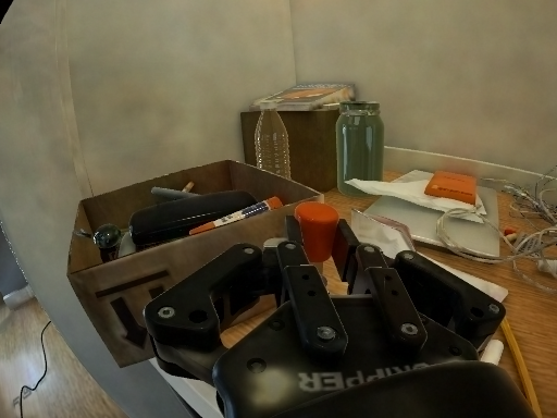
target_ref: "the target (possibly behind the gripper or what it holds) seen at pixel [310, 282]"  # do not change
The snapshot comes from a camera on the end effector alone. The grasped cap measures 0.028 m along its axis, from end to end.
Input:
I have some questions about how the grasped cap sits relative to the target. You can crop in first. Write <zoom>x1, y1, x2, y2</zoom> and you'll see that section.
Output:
<zoom>240, 170, 380, 310</zoom>
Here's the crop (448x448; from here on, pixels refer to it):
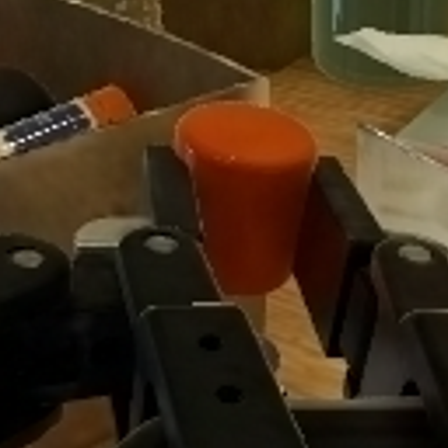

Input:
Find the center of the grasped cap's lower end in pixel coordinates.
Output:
[226, 256]

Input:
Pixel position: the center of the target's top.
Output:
[224, 359]

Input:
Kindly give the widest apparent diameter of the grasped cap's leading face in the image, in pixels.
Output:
136 px

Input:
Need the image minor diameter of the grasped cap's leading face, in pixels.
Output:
75 px

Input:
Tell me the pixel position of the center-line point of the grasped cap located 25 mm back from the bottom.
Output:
[247, 144]

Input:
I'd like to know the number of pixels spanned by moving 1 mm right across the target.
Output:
5.2

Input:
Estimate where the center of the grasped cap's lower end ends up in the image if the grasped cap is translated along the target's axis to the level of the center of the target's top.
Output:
[227, 322]

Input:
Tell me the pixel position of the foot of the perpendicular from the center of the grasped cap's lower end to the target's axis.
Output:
[222, 292]

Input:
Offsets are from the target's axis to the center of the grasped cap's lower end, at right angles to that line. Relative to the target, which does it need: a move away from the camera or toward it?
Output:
toward

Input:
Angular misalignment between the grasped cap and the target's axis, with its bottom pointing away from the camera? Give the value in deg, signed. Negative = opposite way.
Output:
1.8

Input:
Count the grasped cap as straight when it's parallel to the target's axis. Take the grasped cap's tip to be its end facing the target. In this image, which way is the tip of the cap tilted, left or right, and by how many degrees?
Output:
Left, 10.1 degrees
